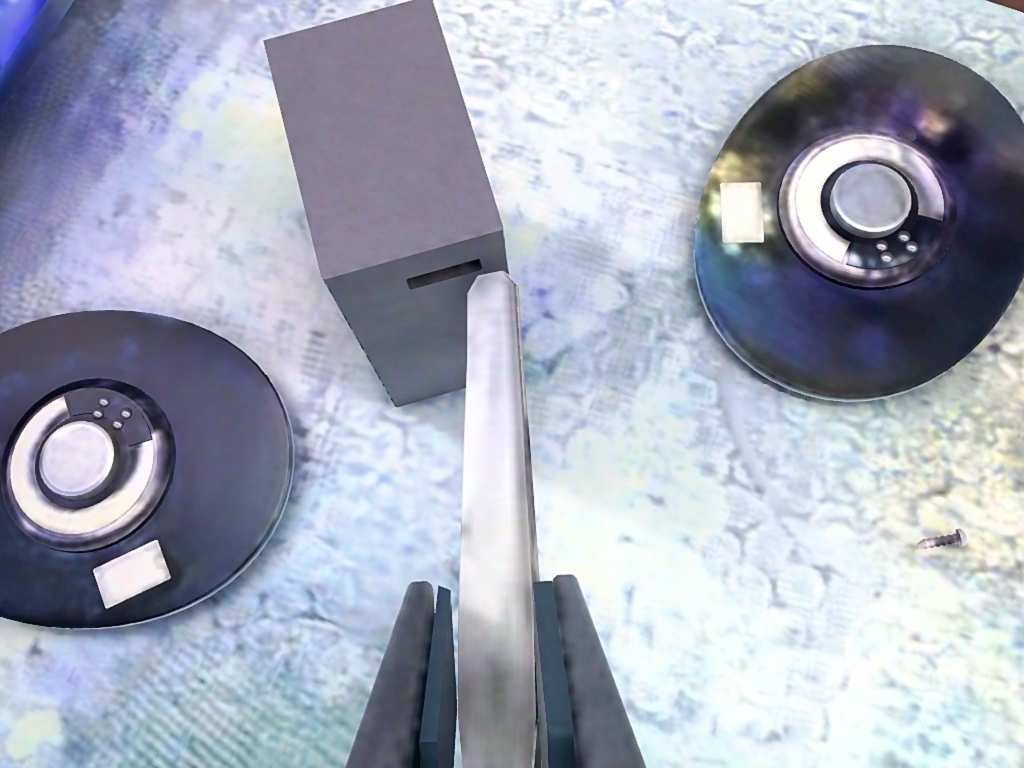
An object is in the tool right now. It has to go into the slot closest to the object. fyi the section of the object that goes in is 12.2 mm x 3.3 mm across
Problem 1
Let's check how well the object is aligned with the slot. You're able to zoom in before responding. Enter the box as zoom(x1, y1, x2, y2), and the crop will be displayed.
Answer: zoom(380, 210, 690, 520)
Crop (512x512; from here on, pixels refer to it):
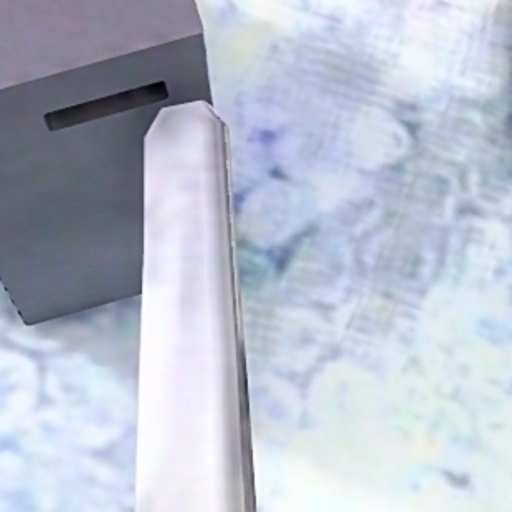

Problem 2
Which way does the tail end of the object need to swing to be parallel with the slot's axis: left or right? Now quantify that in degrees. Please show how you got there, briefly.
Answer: Leading end at (185,108)
30 mm back along its center line: (191,371)
If it were straight, that would be at (262,361)
The difference has a component of 71.3 px left
At about 9.58 px/mm, that's 71.3 / 9.58 = 7.4 mm
Its tail end leans asin(7.4 / 30) = 14° that way, so its leading end points right
So: 14° right

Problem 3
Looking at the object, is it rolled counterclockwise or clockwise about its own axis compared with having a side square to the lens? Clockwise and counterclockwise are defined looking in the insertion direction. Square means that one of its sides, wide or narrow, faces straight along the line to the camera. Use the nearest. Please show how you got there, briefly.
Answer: Across its leading end, its midline runs from (155,114) to (217,101)
Square to the camera, that would run from (151,108) to (219,107)
So it's rolled about 24° counterclockwise
So: Counterclockwise

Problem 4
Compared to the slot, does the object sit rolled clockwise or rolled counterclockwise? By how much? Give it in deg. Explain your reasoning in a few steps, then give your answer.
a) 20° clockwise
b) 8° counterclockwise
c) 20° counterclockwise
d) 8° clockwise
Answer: Across its leading end, its midline runs from (155,114) to (217,101)
Matched to the slot, that would run from (152,109) to (219,106)
So it's rolled about 20° counterclockwise
So: c

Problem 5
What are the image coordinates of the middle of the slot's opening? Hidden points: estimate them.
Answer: (106,106)

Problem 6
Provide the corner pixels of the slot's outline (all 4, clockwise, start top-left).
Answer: (41,114), (165,79), (169,98), (48,132)

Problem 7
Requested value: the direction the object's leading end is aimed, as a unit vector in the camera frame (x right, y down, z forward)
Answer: [-0.02, -0.95, 0.32]

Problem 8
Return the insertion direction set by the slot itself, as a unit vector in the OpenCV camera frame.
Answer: [-0.27, -0.91, 0.30]

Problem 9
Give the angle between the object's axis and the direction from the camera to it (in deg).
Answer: 65

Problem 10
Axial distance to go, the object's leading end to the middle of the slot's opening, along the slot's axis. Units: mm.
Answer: 2.6 mm

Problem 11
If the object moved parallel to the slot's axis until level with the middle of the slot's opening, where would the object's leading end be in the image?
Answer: (179,87)
